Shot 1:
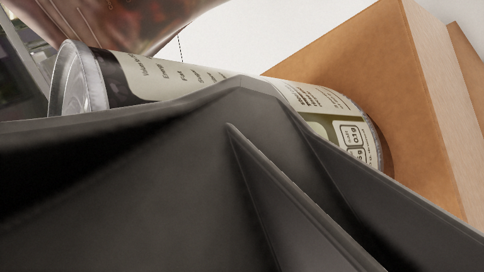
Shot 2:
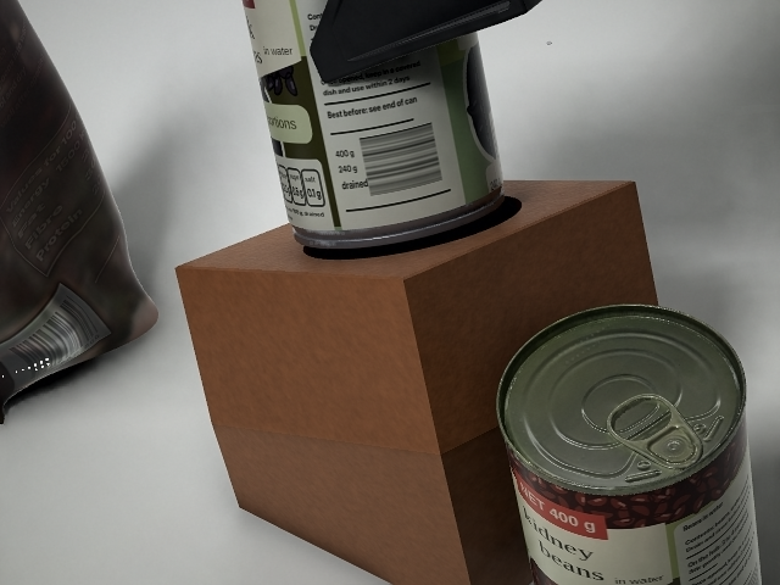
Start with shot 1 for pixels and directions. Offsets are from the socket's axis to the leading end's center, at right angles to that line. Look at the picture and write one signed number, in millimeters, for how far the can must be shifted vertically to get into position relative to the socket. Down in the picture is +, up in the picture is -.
+5 mm
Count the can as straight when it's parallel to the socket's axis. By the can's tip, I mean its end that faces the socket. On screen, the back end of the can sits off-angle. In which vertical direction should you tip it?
Up
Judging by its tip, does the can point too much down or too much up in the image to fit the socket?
up
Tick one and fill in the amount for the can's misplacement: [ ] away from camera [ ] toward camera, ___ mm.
Away from camera, 1 mm
